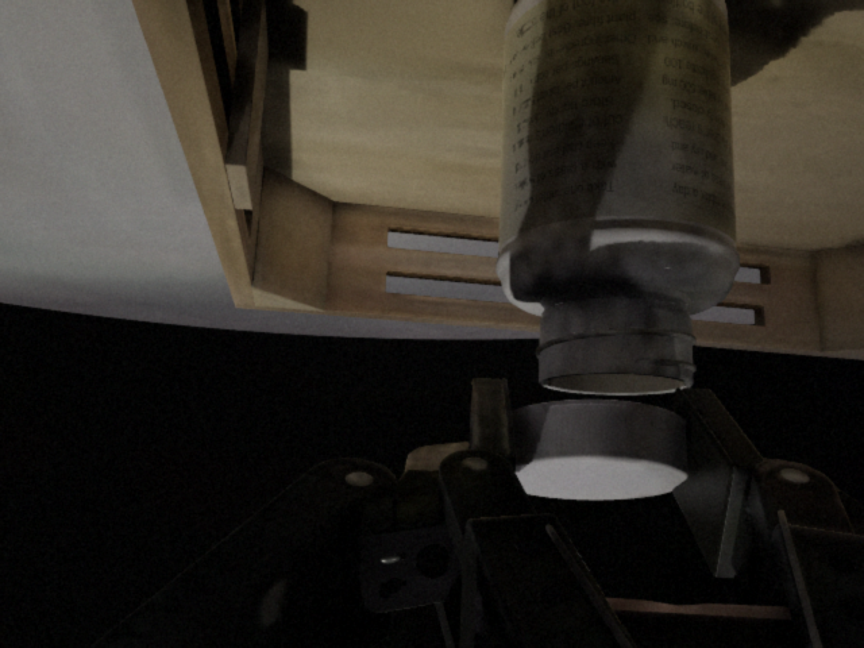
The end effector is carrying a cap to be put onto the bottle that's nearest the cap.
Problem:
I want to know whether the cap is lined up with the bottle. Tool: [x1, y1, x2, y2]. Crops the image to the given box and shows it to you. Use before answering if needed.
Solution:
[320, 190, 710, 580]
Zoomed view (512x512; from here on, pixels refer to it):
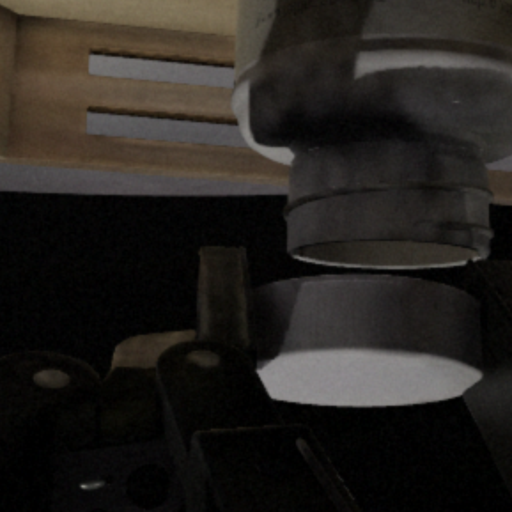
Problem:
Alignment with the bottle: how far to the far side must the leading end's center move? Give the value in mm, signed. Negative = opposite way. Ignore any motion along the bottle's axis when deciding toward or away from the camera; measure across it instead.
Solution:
15
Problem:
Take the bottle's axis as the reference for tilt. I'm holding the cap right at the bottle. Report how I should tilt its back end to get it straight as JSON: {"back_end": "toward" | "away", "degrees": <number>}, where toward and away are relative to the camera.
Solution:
{"back_end": "away", "degrees": 10}
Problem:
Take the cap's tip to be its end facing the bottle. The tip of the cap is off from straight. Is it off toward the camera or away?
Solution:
away
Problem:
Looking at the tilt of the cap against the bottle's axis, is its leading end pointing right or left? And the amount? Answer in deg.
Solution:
left, 2 degrees
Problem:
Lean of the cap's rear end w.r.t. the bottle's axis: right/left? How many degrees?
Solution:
right, 2 degrees
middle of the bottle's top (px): x=386, y=255
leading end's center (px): x=352, y=312
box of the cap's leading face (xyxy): [227, 273, 482, 343]
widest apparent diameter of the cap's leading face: 254 px
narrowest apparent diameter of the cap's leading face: 70 px
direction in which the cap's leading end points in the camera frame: [0.05, -0.92, 0.39]
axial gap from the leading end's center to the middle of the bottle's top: 12 mm
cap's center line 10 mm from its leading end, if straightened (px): x=351, y=375
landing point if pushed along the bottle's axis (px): x=352, y=240
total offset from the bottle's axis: 16 mm
